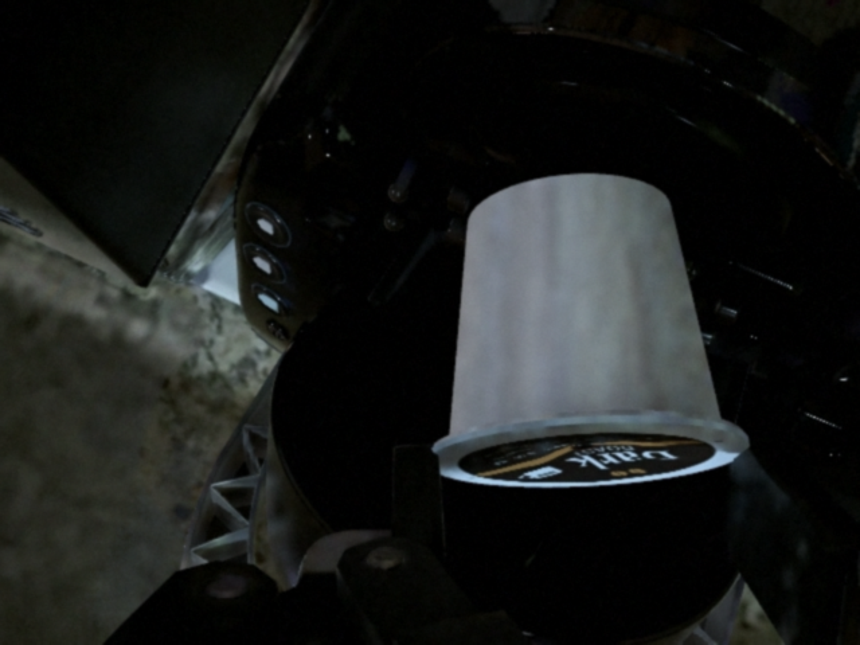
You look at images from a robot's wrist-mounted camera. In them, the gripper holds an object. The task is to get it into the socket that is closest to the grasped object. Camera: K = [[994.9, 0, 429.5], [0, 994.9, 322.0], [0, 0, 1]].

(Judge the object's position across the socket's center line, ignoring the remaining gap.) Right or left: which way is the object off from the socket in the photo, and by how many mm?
Left, 6.2 mm

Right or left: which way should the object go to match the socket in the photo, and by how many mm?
Right, 6.2 mm

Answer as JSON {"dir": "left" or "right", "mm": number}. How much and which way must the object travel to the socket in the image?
{"dir": "right", "mm": 6.2}

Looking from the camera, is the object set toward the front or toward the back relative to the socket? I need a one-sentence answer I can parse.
It is set toward the front.

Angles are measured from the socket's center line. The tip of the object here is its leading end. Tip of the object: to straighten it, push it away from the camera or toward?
Toward

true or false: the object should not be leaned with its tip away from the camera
true

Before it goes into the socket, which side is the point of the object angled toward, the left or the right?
It's angled toward the left.
